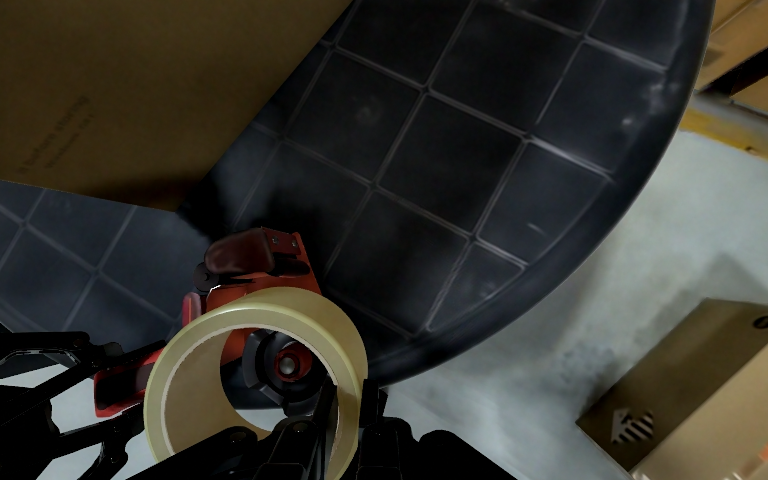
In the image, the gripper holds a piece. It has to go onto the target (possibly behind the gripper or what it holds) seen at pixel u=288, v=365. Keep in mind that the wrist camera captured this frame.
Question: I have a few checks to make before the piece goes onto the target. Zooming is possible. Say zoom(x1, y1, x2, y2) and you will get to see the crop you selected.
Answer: zoom(140, 220, 380, 460)
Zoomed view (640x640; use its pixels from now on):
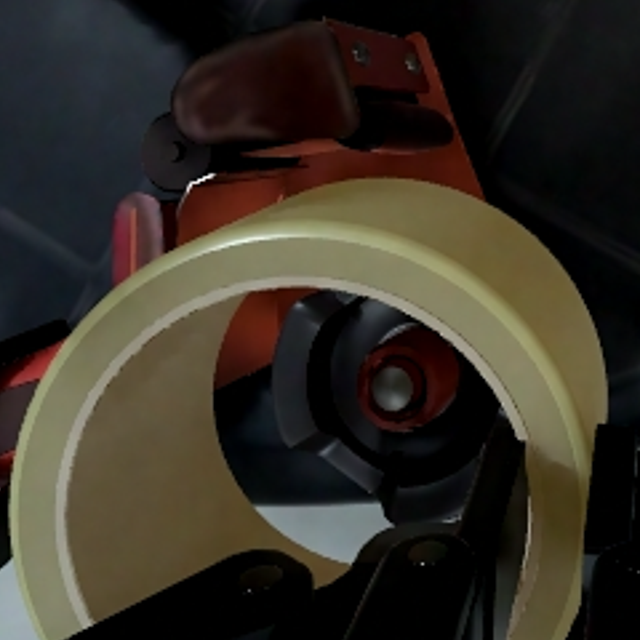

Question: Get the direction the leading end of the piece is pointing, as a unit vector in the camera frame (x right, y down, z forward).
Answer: [-0.01, -0.01, 1.00]

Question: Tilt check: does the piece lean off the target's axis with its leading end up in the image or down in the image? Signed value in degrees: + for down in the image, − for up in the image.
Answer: -6

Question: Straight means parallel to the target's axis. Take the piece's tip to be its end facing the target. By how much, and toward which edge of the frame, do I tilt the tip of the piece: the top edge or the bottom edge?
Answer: 6° toward the bottom edge

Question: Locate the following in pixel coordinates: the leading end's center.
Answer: (386, 396)

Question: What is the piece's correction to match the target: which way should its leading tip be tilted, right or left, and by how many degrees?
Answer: Right, 7 degrees

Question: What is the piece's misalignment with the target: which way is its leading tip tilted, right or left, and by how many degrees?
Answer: Left, 7 degrees

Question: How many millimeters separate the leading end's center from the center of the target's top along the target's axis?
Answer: 31.7 mm

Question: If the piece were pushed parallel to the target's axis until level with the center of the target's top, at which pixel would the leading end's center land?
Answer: (437, 359)

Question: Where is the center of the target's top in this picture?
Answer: (396, 388)

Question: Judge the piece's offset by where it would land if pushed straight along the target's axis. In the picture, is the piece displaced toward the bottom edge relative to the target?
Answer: No

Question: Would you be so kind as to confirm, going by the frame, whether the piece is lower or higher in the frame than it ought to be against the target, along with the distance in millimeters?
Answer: Higher, 7.6 mm
